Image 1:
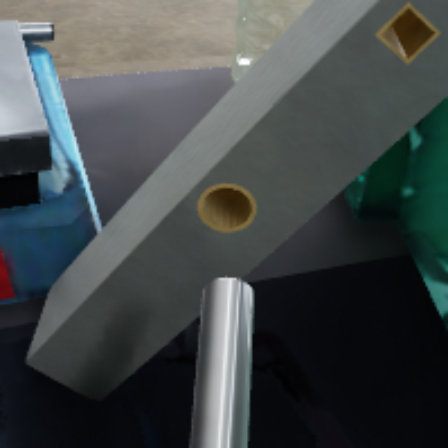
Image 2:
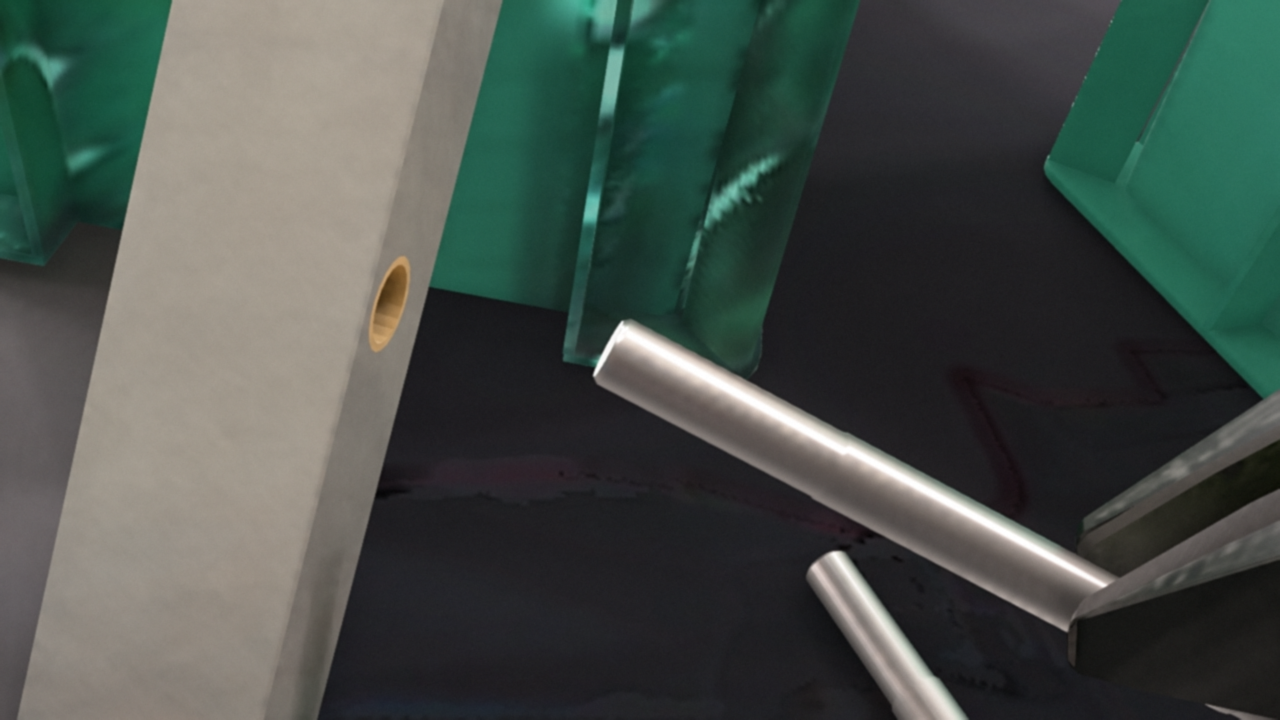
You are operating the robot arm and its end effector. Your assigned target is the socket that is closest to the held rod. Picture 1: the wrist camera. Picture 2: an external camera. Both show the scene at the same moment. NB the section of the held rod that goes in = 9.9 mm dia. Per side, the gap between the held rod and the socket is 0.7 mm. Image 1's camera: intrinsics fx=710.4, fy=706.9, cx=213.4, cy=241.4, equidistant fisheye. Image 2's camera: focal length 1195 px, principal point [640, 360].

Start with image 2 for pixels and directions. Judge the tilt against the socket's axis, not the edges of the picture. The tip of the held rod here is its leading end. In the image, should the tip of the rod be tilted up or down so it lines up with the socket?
down
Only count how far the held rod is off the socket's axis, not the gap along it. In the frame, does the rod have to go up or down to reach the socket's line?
It has to go down in the frame.
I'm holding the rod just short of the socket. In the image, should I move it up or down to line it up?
down
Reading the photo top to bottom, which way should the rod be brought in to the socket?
Toward the bottom
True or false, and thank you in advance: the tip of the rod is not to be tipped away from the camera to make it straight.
False
